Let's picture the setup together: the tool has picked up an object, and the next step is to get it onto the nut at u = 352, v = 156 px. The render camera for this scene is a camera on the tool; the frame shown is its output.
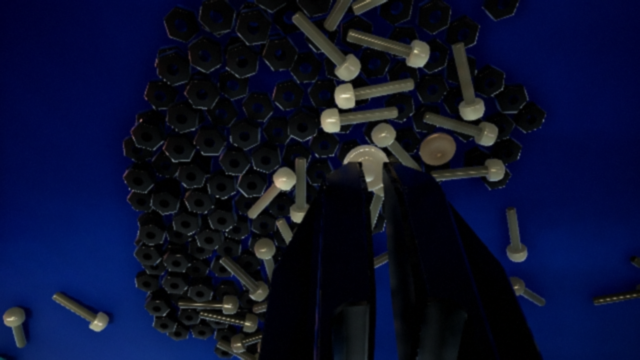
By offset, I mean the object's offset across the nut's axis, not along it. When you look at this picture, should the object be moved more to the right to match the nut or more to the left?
left
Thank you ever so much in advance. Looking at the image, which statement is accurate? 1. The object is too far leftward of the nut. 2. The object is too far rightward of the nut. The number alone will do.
2
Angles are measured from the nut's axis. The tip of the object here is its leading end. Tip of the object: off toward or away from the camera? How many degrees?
Away, 13°
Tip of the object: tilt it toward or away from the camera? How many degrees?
Toward, 13°
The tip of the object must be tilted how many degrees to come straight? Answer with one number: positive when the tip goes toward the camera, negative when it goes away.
+13°
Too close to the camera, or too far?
Too close.
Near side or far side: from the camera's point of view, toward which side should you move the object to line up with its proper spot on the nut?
Far side
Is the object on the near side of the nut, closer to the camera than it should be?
Yes
